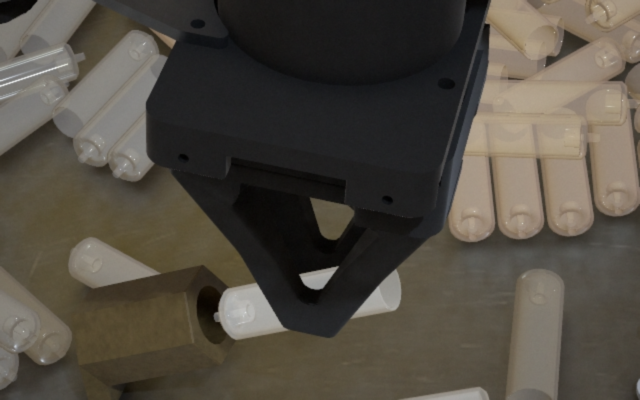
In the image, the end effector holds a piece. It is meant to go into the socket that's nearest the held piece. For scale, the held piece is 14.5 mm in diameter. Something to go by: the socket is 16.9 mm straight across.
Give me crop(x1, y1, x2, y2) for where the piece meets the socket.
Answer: crop(120, 230, 280, 390)
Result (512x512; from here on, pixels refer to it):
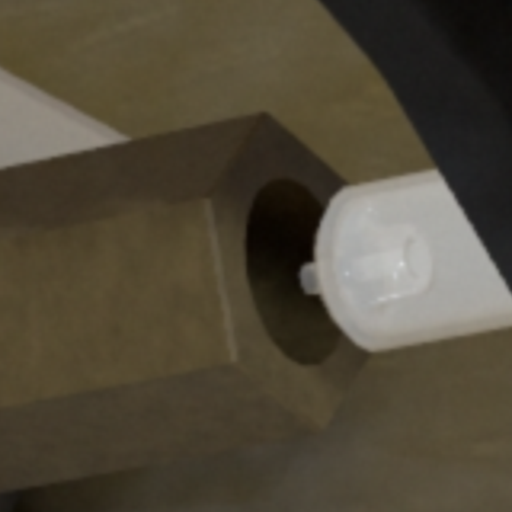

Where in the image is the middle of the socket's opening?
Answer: [296, 271]

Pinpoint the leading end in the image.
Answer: [308, 279]

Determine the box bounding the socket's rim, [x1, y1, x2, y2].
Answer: [245, 178, 346, 365]

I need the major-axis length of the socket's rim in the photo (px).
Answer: 190

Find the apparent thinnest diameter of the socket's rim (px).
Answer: 98

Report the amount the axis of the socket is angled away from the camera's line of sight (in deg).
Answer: 59

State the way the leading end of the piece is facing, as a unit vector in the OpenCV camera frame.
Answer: [-0.87, 0.19, 0.45]

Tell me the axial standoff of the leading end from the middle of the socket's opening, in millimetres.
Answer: 4.9

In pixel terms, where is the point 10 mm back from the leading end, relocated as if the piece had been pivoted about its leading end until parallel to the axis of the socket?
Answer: [407, 260]

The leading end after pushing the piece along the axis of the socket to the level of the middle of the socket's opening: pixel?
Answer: [260, 289]

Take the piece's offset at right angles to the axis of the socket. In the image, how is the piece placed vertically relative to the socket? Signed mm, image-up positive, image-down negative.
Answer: -0.9 mm

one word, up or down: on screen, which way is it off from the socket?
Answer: down

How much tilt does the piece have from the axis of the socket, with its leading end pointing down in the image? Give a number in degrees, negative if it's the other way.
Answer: 0

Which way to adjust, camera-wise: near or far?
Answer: Far.

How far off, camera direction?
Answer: 6.7 mm too close to the camera.
